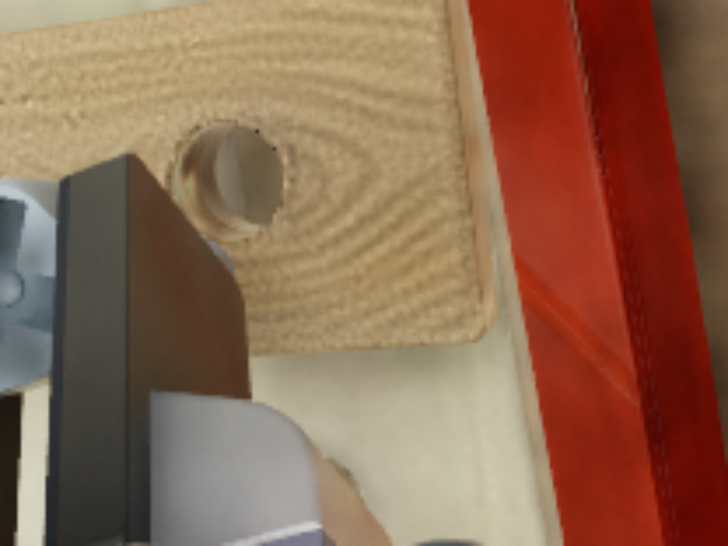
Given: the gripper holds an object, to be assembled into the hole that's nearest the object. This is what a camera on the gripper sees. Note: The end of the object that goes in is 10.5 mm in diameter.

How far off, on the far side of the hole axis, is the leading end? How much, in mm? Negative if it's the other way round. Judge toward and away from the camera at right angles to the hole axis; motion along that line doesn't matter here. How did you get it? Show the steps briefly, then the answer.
Leading end at [201, 276], hole at [225, 182]
Gap along the axis ≈ 3.5 mm
Pushed straight in, it lands at [211, 272]
Its miss has a component of 41.5 px farther from the camera
Scale that way ≈ 8.41 px/mm
Offset = 41.5 / 8.41 = 4.9 mm
Final answer: 4.9
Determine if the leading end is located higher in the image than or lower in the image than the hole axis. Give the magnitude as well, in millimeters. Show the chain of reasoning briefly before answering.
Leading end at [201, 276], hole at [225, 182]
Gap along the axis ≈ 3.5 mm
Pushed straight in, it lands at [211, 272]
Its miss has a component of 81.1 px down in the image
Scale that way ≈ 8.89 px/mm
Offset = 81.1 / 8.89 = 9.1 mm
Final answer: Lower, 9.1 mm
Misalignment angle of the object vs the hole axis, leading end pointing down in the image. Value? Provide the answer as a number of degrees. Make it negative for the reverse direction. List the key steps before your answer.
Leading end at [201, 276]
30 mm back along its center line: [93, 282]
If it were straight, that would be at [98, 317]
The difference has a component of 34.6 px up in the image
At about 10.57 px/mm, that's 34.6 / 10.57 = 3.3 mm
Its tail end leans asin(3.3 / 30) = 6° that way, so its leading end points down in the image
Final answer: 6
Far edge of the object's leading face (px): [167, 286]
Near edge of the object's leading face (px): [235, 265]
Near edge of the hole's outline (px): [279, 163]
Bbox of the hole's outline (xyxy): [169, 124, 282, 240]
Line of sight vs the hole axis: 19°
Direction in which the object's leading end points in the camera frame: [0.43, 0.03, 0.90]
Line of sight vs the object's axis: 20°
